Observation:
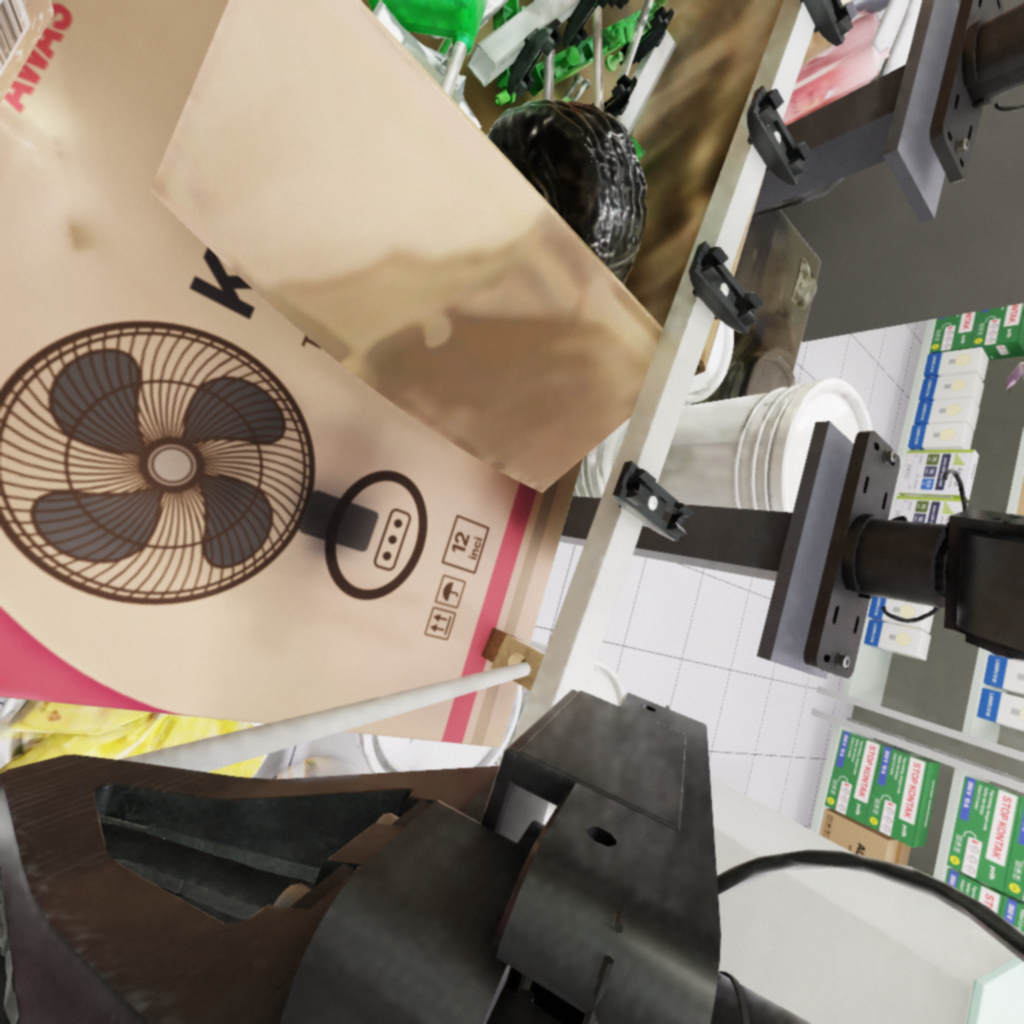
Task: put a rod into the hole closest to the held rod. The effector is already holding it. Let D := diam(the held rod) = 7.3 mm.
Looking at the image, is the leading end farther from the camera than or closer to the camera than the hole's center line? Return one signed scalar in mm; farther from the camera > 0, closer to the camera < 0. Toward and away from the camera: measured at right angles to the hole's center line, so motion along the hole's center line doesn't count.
-8.3
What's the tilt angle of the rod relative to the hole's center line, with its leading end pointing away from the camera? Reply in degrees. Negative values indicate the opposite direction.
6
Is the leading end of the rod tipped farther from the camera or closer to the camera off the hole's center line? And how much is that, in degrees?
6° farther
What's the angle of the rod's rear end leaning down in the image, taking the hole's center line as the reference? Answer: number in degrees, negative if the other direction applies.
12
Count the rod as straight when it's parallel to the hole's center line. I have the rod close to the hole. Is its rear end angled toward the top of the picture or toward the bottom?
Bottom
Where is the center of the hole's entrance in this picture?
[516, 663]
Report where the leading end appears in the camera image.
[524, 669]
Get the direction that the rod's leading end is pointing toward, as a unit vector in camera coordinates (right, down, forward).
[0.41, 0.15, 0.90]
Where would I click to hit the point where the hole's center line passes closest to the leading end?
[511, 661]
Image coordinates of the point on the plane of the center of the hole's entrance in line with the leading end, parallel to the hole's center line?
[528, 670]
